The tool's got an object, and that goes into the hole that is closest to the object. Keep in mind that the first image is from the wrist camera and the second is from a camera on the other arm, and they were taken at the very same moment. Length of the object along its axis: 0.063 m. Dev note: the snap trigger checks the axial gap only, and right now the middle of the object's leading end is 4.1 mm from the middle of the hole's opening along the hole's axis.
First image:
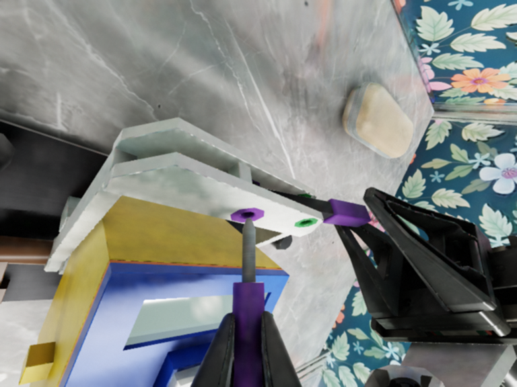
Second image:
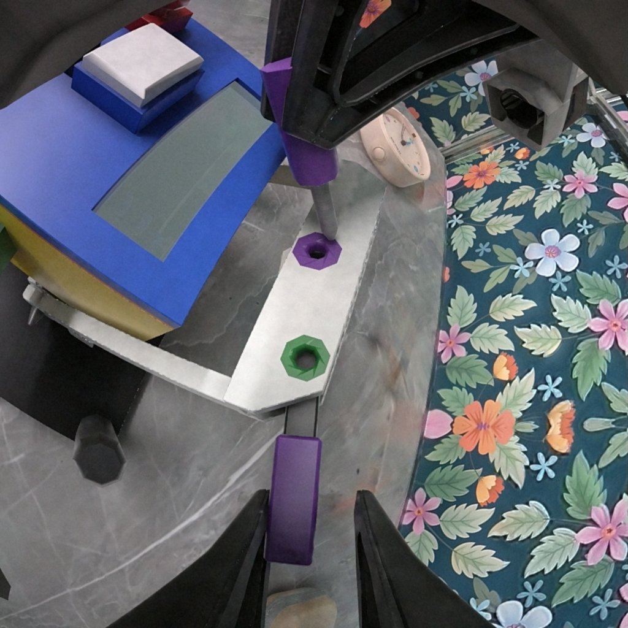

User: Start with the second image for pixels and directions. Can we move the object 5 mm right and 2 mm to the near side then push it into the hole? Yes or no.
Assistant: No. That move goes the wrong way. Tilt the object's back end 10.5° right and 2.2° to the near side, pivoting on its leading end. Shift the object 5 mm left and 2 mm to the near side. Then slide it straight in.
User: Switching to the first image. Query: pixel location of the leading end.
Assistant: (249, 218)
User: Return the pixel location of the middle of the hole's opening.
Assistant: (247, 215)
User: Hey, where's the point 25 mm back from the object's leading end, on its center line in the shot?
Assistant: (248, 274)
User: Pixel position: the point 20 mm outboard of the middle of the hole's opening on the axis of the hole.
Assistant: (252, 254)
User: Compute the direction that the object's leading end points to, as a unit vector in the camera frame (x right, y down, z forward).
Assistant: [-0.01, -0.93, 0.36]
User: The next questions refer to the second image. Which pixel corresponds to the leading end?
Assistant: (331, 238)
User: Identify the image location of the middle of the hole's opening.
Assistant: (317, 250)
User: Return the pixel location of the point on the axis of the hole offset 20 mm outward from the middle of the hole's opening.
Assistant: (316, 209)
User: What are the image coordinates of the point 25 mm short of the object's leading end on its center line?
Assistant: (318, 182)
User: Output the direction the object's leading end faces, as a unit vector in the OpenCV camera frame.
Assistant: [0.20, 0.50, 0.84]
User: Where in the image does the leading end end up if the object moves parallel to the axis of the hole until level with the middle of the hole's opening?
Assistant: (331, 245)
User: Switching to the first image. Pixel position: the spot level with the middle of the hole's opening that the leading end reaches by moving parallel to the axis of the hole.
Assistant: (248, 210)
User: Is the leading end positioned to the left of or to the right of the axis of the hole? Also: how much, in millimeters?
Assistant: 0 mm
